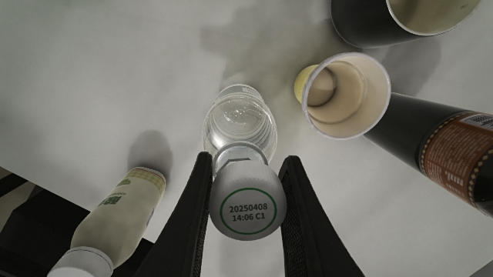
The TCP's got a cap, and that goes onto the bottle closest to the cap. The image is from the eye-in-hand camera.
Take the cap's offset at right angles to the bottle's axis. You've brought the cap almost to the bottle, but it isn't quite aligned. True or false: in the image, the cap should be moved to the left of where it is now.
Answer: True

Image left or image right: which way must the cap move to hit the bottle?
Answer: Image left

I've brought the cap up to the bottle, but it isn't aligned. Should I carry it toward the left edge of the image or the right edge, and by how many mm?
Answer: The left edge, 3 mm

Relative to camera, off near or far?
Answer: Near

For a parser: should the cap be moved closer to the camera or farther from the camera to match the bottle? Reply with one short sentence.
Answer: It should be moved farther from the camera.
